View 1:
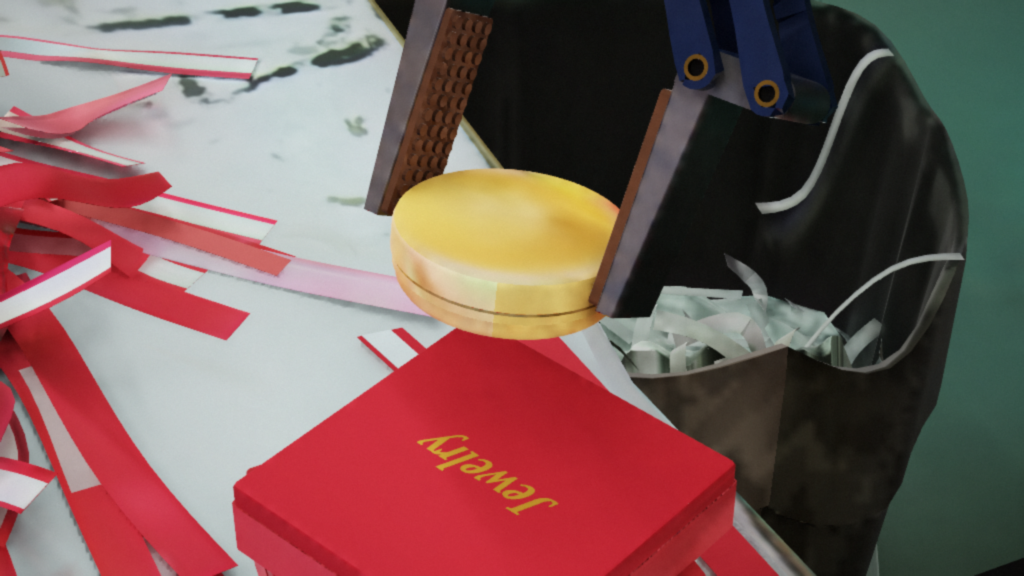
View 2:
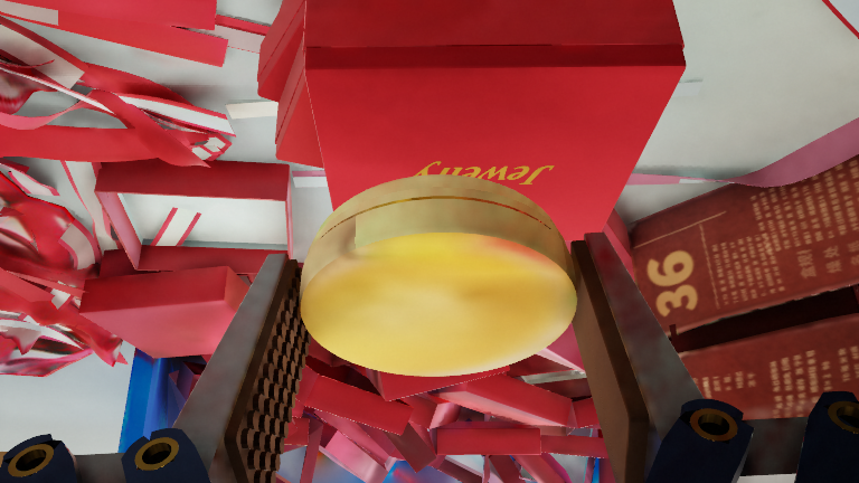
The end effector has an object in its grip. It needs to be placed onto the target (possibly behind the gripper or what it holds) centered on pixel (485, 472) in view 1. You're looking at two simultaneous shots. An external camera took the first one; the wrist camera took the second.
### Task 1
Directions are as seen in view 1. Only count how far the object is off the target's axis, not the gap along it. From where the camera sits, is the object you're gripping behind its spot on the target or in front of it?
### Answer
Behind
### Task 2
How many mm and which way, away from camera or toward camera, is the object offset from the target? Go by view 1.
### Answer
29 mm away from the camera.
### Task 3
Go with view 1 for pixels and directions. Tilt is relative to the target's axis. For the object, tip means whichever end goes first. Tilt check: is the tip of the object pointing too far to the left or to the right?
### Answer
left
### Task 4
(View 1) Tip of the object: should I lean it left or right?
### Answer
Right.
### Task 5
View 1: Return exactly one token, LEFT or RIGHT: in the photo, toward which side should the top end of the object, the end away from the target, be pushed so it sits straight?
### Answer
LEFT
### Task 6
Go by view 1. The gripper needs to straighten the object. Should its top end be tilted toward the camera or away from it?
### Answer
toward
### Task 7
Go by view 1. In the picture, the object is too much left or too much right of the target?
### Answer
Too much right
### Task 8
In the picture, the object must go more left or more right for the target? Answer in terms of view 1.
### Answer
More left
